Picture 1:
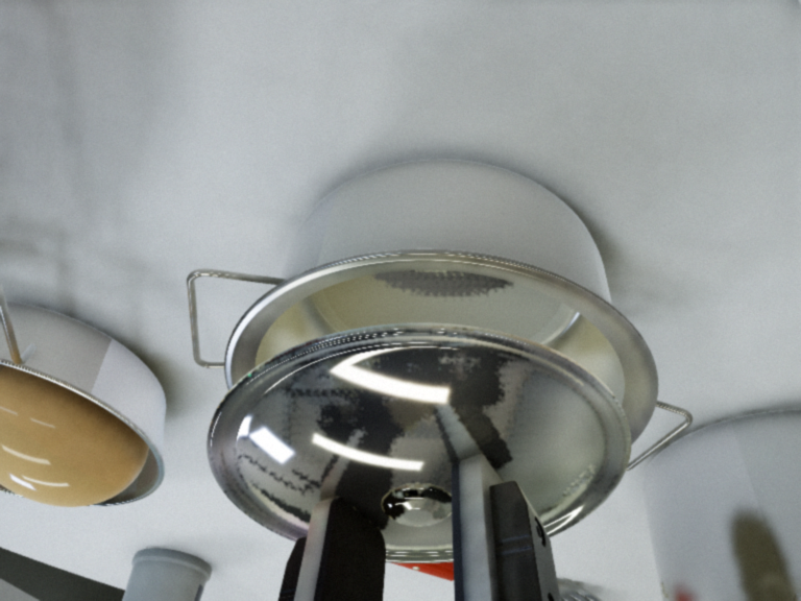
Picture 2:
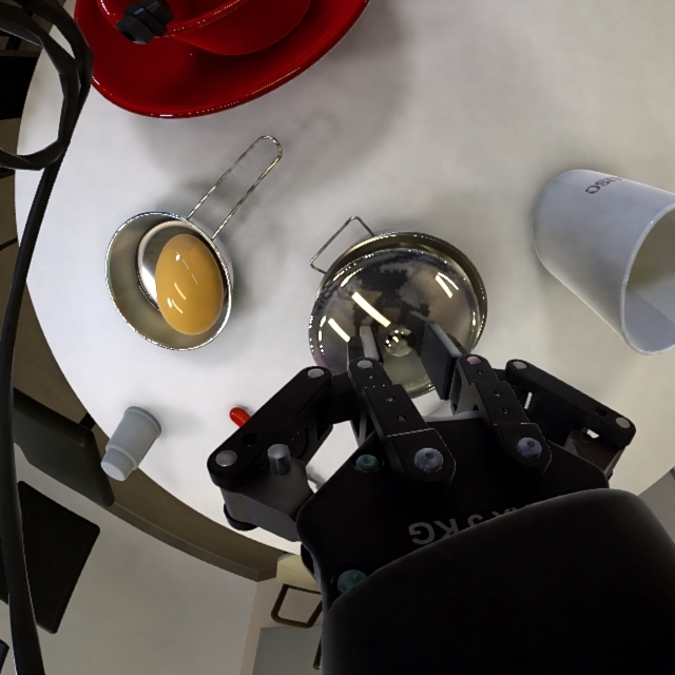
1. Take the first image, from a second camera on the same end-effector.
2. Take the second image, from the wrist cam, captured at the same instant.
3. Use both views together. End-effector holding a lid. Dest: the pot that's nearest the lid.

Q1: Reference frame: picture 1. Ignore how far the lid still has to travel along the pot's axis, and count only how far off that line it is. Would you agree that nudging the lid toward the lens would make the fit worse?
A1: No

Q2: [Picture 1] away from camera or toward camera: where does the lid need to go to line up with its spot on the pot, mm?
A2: toward camera, 3.4 mm

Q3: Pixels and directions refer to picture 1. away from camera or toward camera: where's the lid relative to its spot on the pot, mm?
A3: away from camera, 3.4 mm

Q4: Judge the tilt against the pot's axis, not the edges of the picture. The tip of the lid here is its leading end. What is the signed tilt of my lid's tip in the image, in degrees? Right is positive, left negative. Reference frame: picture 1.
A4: -4.7°

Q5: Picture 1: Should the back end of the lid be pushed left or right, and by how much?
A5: Left, 4.7°

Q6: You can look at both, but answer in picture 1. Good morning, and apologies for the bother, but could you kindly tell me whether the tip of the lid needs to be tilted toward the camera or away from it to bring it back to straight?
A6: Toward

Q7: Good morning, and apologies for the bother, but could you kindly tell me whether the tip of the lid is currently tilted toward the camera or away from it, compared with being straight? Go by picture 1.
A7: Away

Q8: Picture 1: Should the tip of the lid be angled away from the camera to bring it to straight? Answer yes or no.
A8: no

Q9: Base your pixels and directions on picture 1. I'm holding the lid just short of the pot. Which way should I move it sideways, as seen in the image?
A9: Right.

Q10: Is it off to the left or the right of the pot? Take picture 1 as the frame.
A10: left
